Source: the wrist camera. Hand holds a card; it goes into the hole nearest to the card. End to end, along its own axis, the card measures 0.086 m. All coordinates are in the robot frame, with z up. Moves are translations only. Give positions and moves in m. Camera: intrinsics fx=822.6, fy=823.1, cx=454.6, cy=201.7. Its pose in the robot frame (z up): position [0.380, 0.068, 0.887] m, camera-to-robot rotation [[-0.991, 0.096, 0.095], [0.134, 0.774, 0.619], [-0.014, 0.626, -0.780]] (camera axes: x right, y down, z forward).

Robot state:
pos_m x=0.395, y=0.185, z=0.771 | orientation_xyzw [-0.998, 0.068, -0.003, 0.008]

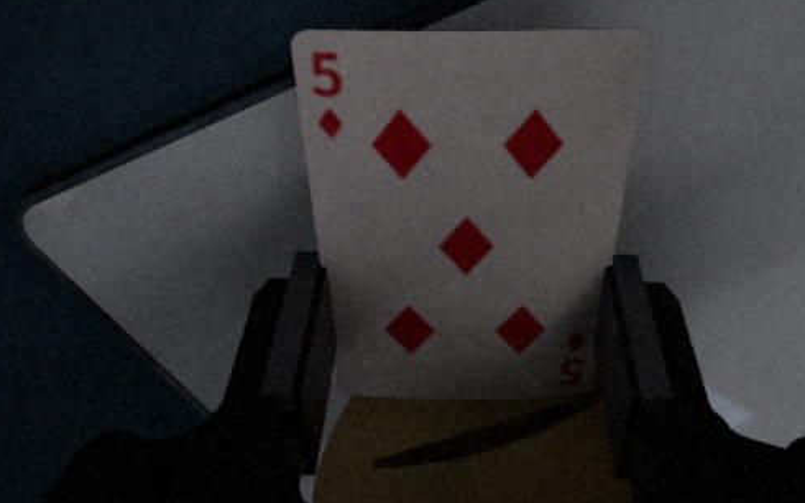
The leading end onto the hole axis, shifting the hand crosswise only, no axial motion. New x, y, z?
x=0.395, y=0.185, z=0.773
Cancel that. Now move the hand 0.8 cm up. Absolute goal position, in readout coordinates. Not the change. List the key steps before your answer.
Now at x=0.395, y=0.185, z=0.771
Move by x=0.000, y=0.000, z=0.008
x: 0.395 + 0.000 = 0.395
y: 0.185 + 0.000 = 0.185
z: 0.771 + 0.008 = 0.779
Final answer: x=0.395, y=0.185, z=0.779
